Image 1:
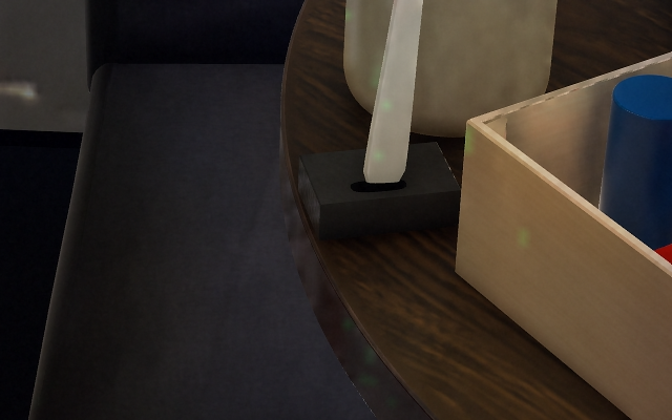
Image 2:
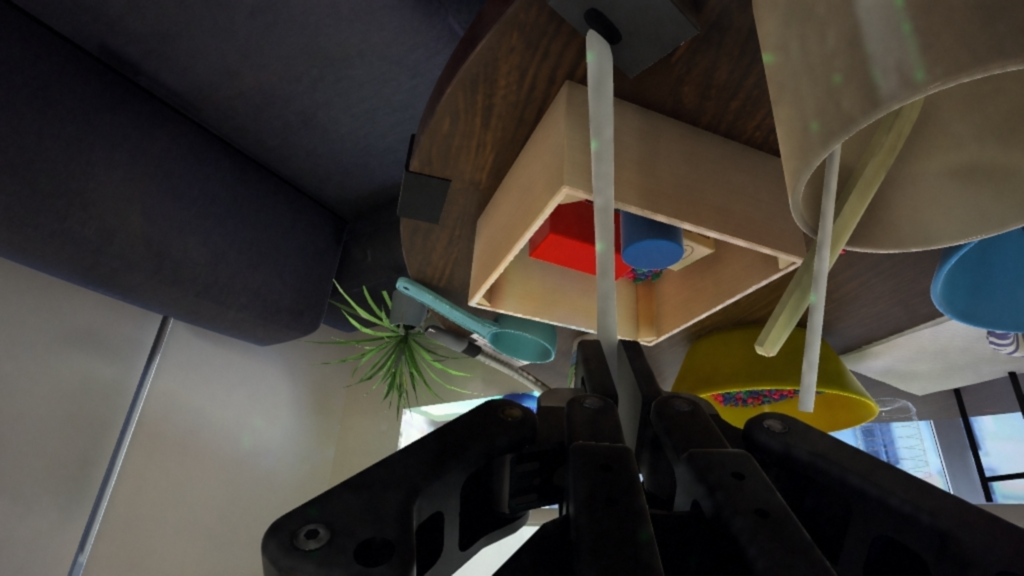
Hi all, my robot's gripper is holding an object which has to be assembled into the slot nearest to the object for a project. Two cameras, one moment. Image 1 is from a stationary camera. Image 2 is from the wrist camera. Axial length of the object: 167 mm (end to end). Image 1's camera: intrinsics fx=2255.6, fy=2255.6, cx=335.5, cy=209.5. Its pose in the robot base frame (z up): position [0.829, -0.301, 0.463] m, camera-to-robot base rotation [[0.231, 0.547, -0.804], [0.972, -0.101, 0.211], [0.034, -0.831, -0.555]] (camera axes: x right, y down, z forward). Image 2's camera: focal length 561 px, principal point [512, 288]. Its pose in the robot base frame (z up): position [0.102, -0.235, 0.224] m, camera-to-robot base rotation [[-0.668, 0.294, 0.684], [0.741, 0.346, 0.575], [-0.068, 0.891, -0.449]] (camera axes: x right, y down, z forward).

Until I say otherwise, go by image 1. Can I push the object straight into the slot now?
Not yet. Tilt the object's back end 4.0° left, pivoting on its leading end. Shift the object 0.002 m to the far side. Then guide it straight in.
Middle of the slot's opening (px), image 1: [378, 185]
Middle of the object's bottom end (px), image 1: [382, 180]
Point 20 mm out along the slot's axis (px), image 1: [381, 136]
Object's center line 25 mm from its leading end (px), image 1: [391, 120]
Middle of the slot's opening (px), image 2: [603, 27]
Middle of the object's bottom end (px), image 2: [599, 38]
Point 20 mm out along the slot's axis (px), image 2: [603, 64]
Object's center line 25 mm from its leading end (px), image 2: [600, 89]
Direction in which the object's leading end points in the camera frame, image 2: [0.04, -0.92, 0.39]
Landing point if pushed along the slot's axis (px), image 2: [599, 32]
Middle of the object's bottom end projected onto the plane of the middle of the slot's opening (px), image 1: [382, 189]

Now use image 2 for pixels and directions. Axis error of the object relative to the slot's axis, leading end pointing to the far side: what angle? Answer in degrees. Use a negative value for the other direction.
-4.0

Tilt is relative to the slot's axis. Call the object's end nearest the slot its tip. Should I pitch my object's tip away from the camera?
Yes.

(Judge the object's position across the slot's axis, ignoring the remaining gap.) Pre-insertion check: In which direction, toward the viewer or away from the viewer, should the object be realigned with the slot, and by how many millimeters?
Toward the viewer, 2 mm

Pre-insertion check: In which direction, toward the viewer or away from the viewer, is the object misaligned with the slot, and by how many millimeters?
Away from the viewer, 2 mm
